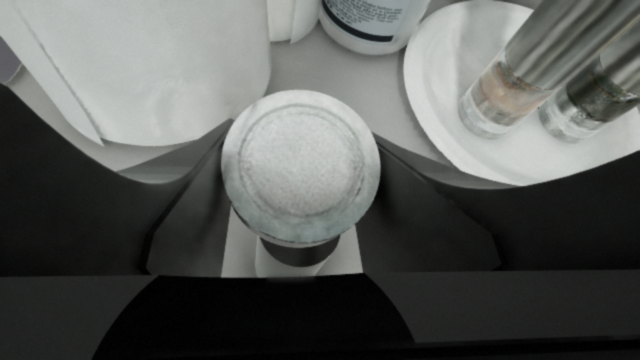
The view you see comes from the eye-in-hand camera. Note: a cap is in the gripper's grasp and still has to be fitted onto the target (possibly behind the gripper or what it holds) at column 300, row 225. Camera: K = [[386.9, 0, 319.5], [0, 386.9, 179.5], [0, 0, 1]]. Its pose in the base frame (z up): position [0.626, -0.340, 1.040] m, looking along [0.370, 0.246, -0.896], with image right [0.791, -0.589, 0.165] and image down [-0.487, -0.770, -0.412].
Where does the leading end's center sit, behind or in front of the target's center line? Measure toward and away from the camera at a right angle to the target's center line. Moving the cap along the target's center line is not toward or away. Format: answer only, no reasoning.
In front
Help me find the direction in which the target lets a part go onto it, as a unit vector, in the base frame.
[0.00, 0.00, -1.00]
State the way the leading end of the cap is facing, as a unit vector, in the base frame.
[0.12, 0.12, -0.99]
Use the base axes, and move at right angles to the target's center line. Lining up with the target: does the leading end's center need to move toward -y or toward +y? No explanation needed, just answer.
+y
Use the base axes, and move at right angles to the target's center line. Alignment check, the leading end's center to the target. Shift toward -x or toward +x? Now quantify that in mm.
+x, 14.5 mm
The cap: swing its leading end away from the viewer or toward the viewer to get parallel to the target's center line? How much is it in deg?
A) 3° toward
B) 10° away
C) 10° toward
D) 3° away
C
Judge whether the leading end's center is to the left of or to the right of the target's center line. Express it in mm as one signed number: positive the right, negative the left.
-6.2
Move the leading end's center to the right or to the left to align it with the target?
Right
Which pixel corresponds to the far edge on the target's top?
(312, 188)
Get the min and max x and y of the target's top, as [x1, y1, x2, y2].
[258, 187, 340, 267]
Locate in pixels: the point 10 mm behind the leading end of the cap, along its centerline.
(301, 165)
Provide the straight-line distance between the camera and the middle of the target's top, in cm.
18.8 cm
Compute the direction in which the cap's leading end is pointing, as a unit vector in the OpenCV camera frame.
[-0.14, 0.25, 0.96]
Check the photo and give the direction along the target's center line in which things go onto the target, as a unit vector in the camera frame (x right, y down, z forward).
[-0.17, 0.41, 0.90]
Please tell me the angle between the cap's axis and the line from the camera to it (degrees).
16°
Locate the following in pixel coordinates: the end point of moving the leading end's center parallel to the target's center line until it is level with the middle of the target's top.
(278, 247)
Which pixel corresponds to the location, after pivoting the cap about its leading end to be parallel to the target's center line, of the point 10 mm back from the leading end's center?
(303, 159)
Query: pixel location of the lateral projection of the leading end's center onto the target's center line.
(331, 143)
